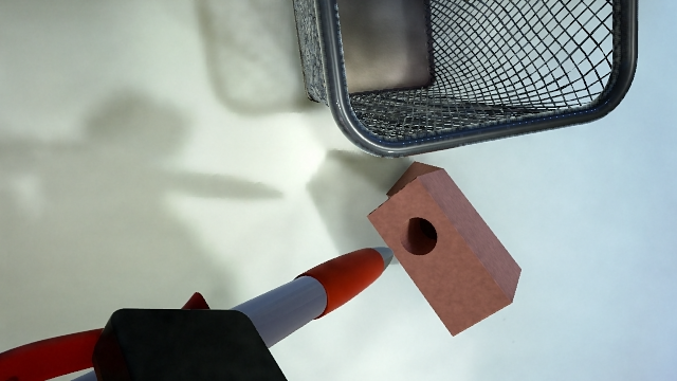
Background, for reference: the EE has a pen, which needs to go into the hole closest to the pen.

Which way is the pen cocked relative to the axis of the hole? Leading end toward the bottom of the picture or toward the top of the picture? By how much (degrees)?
3 deg down

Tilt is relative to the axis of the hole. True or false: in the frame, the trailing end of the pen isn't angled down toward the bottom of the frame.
True
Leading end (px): (388, 253)
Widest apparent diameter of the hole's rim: 39 px
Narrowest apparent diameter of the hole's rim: 36 px
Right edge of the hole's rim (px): (437, 238)
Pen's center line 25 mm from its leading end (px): (359, 269)
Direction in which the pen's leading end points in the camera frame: [0.43, -0.06, 0.90]
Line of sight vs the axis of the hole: 20 deg
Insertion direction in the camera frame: [0.43, -0.11, 0.89]
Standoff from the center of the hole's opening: 25 mm
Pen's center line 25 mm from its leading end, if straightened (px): (359, 273)
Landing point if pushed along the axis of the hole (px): (409, 238)
